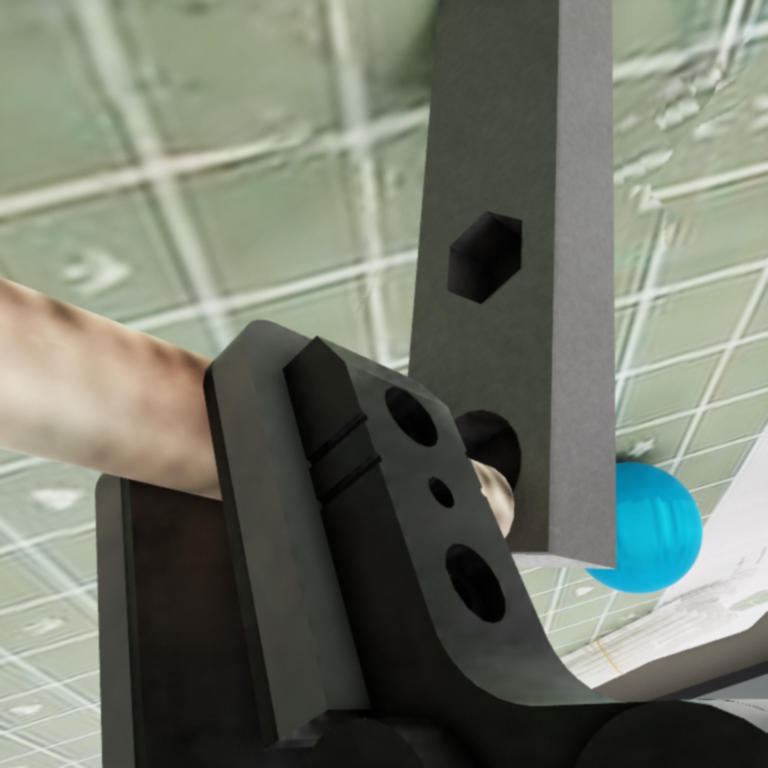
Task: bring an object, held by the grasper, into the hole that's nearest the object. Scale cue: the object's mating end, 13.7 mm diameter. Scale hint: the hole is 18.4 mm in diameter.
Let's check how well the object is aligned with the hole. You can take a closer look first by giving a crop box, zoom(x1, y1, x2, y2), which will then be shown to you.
zoom(320, 230, 750, 660)
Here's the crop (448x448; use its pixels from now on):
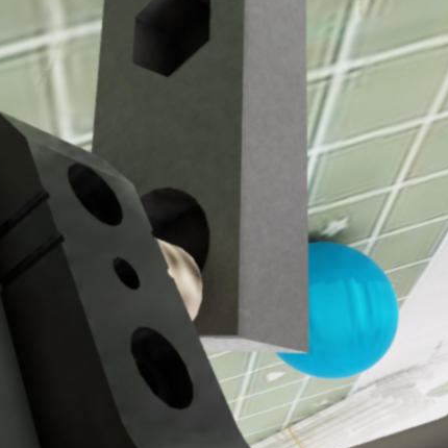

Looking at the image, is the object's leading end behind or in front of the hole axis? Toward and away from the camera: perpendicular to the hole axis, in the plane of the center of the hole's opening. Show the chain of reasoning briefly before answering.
Leading end at (164, 293), hole at (159, 245)
Gap along the axis ≈ 6.1 mm
Pushed straight in, it lands at (189, 300)
Its miss has a component of 43.8 px toward the viewer
Scale that way ≈ 5.31 px/mm
Offset = 43.8 / 5.31 = 8.2 mm
So: In front
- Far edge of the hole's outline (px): (116, 233)
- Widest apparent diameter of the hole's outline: 120 px
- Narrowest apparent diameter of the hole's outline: 93 px
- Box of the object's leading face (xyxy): [126, 246, 204, 342]
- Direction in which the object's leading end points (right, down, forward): [0.68, 0.30, 0.67]
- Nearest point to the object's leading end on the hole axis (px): (134, 237)
